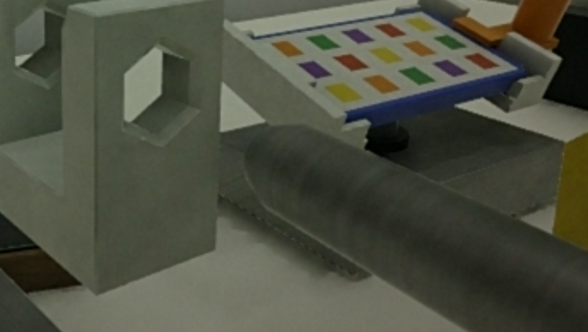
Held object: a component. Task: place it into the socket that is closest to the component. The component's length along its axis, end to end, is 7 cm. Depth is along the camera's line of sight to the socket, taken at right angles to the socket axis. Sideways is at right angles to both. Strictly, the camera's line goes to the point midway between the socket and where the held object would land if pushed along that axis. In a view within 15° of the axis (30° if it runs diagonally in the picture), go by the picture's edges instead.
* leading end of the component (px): (266, 155)
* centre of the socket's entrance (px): (162, 93)
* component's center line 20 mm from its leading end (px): (486, 271)
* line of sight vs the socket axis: 43°
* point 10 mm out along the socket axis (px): (226, 120)
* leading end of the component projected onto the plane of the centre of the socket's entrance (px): (138, 98)
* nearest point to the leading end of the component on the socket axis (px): (292, 147)
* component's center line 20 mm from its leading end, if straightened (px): (495, 258)
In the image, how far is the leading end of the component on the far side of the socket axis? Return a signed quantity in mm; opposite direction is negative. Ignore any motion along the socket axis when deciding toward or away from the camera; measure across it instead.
-2.9
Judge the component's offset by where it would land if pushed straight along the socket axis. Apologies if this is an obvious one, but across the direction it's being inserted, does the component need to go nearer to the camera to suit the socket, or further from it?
further
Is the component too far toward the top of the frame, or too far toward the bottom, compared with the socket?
Too far toward the bottom
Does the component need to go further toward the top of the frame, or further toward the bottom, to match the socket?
Further toward the top
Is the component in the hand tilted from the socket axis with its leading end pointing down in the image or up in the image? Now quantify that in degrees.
up, 3°
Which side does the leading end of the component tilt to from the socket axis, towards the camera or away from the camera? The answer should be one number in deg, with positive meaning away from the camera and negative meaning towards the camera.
1
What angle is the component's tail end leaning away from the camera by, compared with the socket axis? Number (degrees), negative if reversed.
-1
